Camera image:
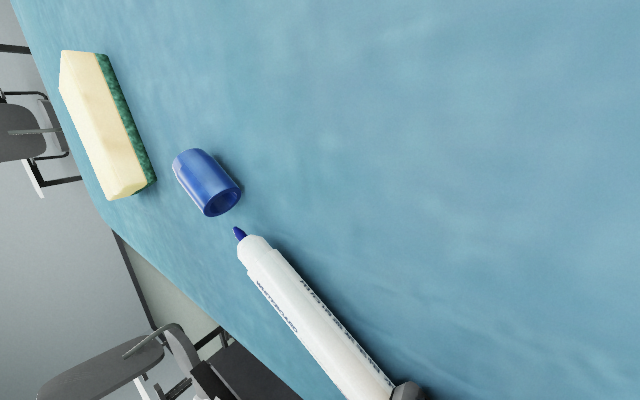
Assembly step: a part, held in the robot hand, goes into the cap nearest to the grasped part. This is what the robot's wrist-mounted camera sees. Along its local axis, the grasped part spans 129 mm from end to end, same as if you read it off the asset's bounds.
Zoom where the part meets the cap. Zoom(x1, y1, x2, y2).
zoom(170, 180, 290, 300)
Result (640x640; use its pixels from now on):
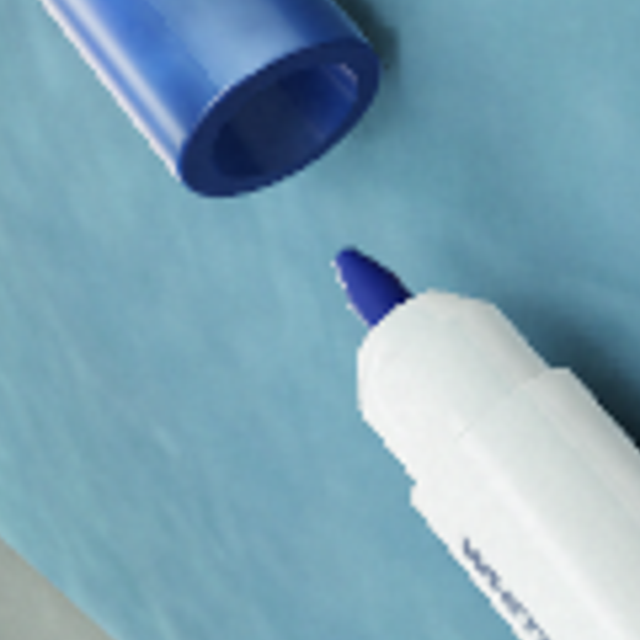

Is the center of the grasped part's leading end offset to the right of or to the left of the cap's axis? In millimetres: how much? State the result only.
3.1 mm left

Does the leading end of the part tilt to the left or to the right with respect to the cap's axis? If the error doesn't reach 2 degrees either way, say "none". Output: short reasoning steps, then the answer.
Leading end at (343, 254)
30 mm back along its center line: (571, 528)
If it were straight, that would be at (565, 533)
The difference has a component of 7.2 px to the right
At about 13.52 px/mm, that's 7.2 / 13.52 = 0.5 mm
Its rear end leans asin(0.5 / 30) = 1° that way, so its leading end points to the left
=> none
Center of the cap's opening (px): (287, 122)
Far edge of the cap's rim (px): (309, 151)
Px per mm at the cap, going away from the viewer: 5.7
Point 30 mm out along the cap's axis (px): (500, 385)
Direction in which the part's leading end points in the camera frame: [-0.68, -0.69, 0.25]
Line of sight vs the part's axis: 68 degrees

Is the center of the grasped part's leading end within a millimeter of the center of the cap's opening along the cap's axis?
No
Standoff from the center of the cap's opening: 12.1 mm
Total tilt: 1 degree
